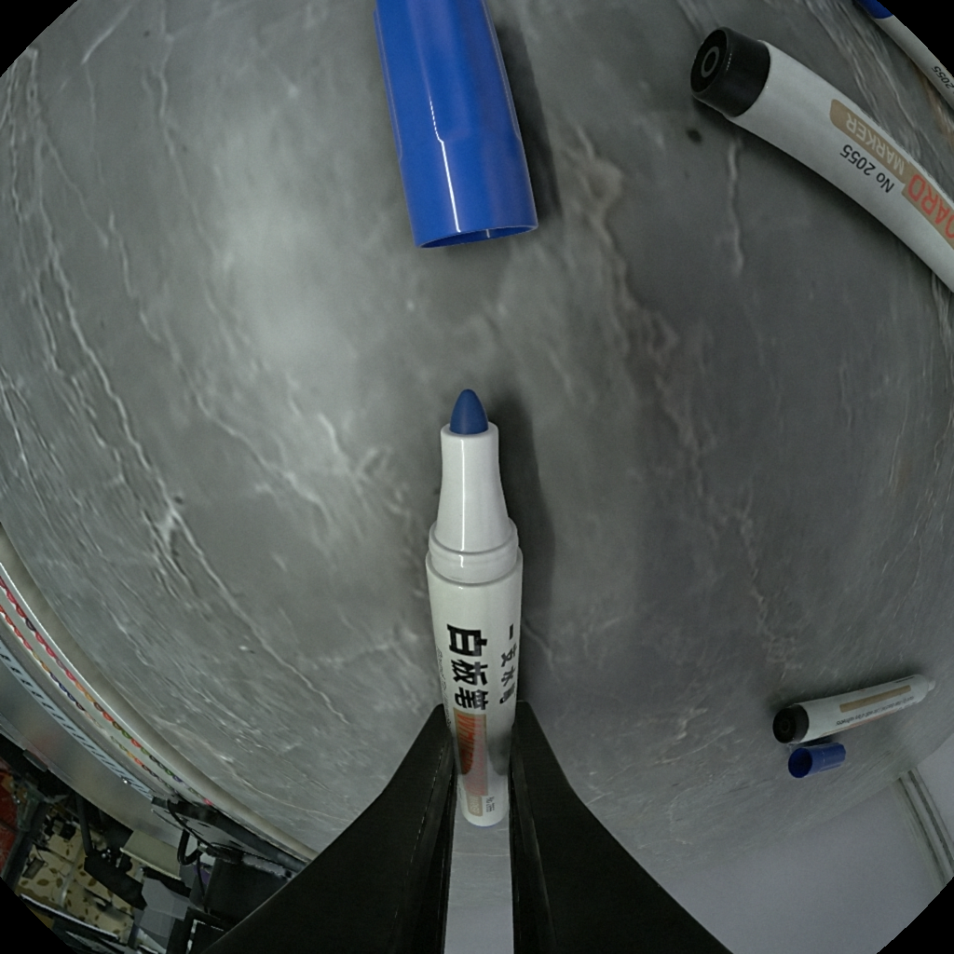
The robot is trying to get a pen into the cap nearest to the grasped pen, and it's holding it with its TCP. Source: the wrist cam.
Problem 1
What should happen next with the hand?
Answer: Tilt the pen's tail end 8° right, pivoting on its leading end. Move the pen 4 mm right and 2 mm away from the camera. Then push it straight in.
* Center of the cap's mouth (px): (476, 236)
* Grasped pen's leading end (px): (467, 388)
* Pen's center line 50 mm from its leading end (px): (478, 671)
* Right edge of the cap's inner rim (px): (530, 229)
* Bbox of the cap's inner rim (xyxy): [423, 227, 530, 247]
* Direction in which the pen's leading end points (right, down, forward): [-0.03, -0.90, -0.44]
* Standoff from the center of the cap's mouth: 17 mm
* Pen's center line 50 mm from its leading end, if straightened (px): (518, 665)
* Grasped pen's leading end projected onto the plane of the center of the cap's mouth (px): (439, 241)
